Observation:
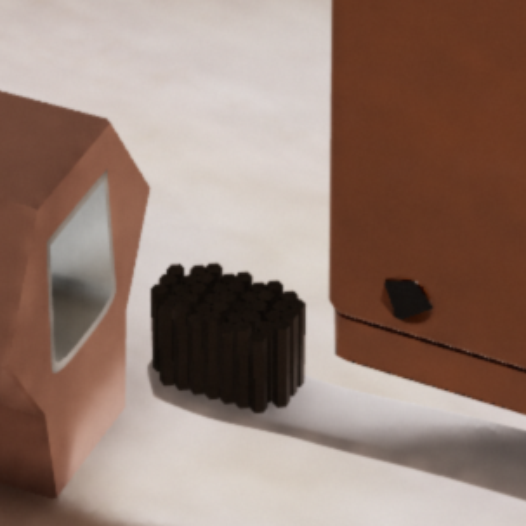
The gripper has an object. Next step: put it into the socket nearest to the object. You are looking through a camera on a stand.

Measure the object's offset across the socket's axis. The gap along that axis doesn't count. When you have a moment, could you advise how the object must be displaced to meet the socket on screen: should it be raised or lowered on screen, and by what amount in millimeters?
Raised, 3.7 mm
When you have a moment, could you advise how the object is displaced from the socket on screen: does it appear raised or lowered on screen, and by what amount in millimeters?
Lowered, 3.7 mm
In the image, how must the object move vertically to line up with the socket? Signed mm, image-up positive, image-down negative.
+3.7 mm
